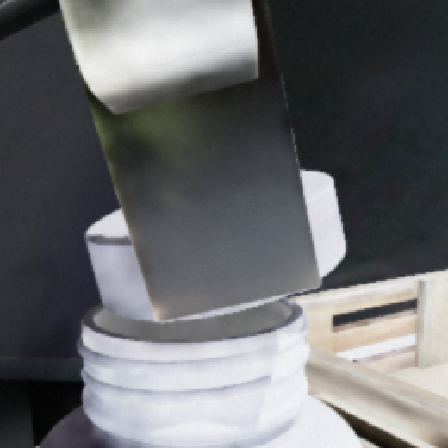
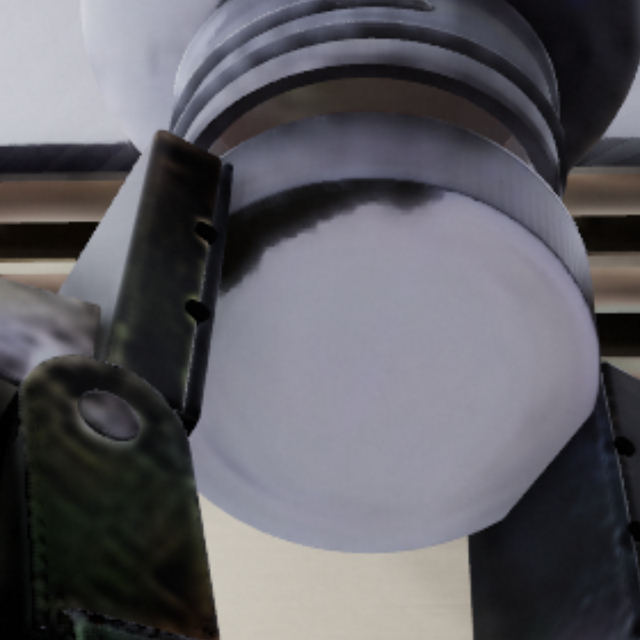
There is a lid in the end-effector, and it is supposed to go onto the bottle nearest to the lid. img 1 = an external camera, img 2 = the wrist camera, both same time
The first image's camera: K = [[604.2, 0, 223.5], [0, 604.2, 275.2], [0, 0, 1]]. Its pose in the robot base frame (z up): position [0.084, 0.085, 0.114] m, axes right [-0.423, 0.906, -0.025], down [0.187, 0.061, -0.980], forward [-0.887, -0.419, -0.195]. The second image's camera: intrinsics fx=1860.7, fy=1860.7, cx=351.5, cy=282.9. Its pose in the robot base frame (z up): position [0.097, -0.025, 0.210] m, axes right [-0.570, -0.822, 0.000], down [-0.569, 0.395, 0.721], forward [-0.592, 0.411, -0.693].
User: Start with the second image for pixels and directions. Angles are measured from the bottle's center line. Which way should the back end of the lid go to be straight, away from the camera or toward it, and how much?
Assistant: Away from the camera, 13 degrees.
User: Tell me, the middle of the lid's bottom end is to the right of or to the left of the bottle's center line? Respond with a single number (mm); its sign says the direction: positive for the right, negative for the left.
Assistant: +0.1
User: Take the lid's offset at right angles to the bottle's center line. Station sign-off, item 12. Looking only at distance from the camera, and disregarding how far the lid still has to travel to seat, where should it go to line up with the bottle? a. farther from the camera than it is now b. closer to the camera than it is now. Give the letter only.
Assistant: b
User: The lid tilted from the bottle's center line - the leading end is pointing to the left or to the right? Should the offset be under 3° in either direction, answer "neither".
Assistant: neither
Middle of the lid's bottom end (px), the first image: (222, 268)
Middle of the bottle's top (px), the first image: (193, 310)
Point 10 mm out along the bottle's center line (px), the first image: (191, 248)
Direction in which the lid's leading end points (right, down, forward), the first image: [0.22, 0.93, 0.31]
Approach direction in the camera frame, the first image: [0.02, 0.98, 0.20]
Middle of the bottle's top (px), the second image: (366, 213)
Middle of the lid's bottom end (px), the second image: (368, 306)
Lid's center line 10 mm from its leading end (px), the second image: (368, 371)
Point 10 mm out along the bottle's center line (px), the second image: (367, 293)
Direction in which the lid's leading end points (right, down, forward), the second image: [0.01, -0.54, 0.84]
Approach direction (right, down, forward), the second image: [0.00, -0.72, 0.69]
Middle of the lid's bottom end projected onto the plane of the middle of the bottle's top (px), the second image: (368, 257)
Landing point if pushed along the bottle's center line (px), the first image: (223, 305)
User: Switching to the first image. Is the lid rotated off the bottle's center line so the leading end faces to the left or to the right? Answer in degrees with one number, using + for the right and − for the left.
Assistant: +11
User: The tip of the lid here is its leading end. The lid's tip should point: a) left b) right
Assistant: a
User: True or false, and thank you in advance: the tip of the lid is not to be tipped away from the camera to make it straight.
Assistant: True
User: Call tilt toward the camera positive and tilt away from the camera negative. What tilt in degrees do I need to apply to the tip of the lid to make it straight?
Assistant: +7°
